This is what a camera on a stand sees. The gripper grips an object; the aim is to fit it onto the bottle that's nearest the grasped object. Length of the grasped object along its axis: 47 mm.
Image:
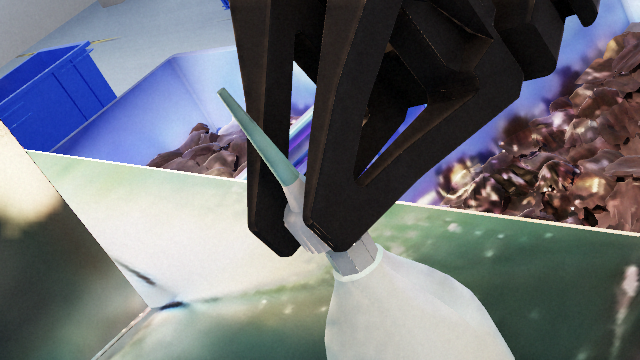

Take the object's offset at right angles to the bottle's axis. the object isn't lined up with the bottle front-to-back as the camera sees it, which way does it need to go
forward, toward the camera

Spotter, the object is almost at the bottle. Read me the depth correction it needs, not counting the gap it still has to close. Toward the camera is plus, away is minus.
+1.1 mm

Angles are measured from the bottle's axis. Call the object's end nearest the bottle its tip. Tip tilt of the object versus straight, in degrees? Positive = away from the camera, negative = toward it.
+3.6°
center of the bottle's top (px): (343, 237)
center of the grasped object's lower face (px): (330, 230)
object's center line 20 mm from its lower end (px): (287, 174)
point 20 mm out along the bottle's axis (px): (304, 176)
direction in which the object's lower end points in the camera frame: [0.53, 0.69, 0.49]
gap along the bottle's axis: 3.1 mm
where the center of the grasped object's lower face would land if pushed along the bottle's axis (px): (336, 239)
